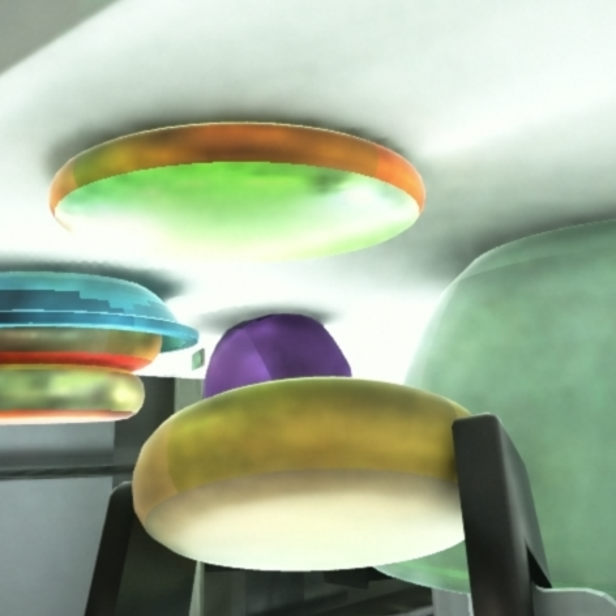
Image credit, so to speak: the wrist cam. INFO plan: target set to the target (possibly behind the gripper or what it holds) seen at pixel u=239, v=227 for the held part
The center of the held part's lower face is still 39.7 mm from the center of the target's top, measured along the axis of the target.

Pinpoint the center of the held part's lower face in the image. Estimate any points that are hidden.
[314, 432]

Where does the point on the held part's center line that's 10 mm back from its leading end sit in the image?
[317, 487]

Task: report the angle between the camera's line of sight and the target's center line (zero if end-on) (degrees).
74

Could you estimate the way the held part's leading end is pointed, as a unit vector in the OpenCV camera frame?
[-0.04, -0.81, 0.59]

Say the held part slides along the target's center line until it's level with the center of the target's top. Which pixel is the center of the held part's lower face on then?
[307, 225]

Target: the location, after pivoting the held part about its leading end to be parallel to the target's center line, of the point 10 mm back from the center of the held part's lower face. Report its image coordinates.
[316, 489]

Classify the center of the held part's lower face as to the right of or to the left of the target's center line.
Right

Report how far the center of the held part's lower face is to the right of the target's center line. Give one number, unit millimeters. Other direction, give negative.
+14

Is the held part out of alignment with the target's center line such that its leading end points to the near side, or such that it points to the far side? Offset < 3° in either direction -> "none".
Far side

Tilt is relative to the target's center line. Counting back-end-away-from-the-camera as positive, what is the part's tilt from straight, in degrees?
-20 degrees
